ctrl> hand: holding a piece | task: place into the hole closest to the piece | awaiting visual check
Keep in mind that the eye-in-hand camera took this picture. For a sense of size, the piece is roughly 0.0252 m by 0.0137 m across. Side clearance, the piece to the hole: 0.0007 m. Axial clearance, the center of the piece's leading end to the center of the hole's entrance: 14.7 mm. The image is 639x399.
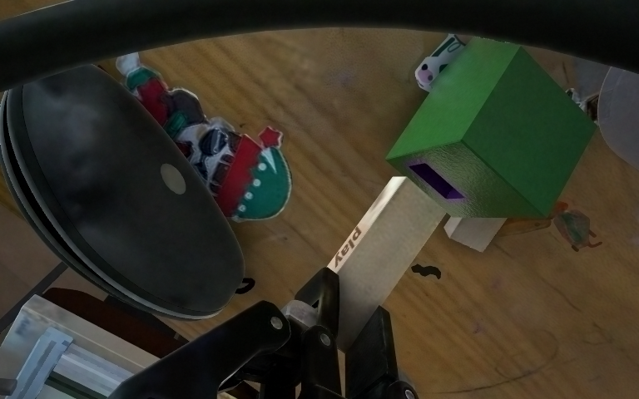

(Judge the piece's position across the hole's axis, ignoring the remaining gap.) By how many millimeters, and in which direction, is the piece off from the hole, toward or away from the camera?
14.1 mm toward the camera
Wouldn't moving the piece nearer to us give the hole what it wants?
No
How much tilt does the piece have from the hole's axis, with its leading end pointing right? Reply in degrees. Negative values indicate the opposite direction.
3
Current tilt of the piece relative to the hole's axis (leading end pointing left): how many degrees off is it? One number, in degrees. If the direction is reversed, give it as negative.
-3
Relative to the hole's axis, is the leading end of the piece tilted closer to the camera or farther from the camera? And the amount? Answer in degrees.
5 degrees closer
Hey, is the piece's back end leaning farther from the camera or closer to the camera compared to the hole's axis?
farther
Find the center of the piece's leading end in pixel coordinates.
(419,193)
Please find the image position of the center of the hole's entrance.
(436,181)
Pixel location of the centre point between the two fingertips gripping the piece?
(341,301)
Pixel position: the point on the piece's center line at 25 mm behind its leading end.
(387,239)
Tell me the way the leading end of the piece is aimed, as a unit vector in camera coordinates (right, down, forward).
[0.60, -0.79, 0.13]
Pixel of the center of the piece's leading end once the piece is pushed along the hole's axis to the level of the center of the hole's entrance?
(436,167)
